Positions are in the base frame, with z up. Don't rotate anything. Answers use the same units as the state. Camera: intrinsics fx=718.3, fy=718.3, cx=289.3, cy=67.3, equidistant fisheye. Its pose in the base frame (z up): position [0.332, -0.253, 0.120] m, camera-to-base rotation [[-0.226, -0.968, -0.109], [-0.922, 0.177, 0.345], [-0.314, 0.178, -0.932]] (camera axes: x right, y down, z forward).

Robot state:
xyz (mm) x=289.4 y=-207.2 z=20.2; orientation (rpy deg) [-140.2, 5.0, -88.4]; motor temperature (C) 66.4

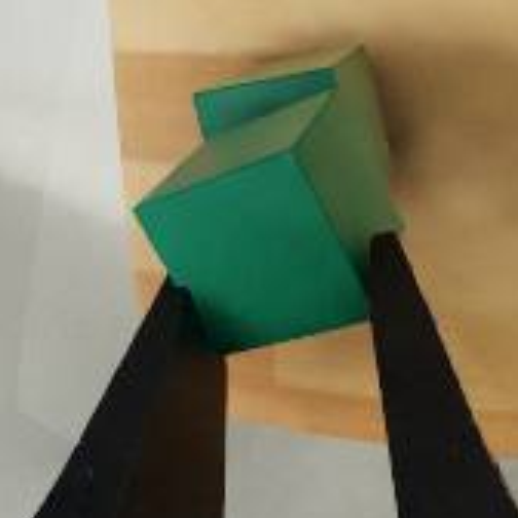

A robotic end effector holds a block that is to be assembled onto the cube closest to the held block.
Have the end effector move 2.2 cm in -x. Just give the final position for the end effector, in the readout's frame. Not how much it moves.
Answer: x=267.4 y=-207.2 z=20.2

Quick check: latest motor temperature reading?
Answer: 66.4 C

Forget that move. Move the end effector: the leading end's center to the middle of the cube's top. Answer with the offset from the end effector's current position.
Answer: x=5.1 y=5.7 z=-4.2
